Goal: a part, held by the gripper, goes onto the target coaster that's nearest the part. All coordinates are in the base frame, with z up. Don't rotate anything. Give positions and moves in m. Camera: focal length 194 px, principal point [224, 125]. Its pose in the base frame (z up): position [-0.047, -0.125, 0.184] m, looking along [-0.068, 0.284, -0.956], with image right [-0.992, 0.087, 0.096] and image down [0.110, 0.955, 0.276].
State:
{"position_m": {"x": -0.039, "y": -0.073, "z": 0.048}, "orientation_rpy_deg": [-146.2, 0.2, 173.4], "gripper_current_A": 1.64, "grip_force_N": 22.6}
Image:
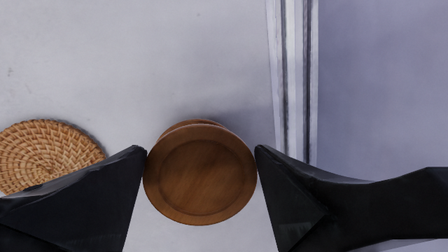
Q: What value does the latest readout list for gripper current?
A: 1.64 A

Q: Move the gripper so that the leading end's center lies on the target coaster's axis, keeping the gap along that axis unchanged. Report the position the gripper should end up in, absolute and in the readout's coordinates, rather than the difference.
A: {"x": -0.034, "y": -0.067, "z": 0.048}

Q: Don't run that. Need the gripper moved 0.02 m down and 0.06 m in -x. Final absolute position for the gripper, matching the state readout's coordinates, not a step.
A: {"x": -0.099, "y": -0.073, "z": 0.028}
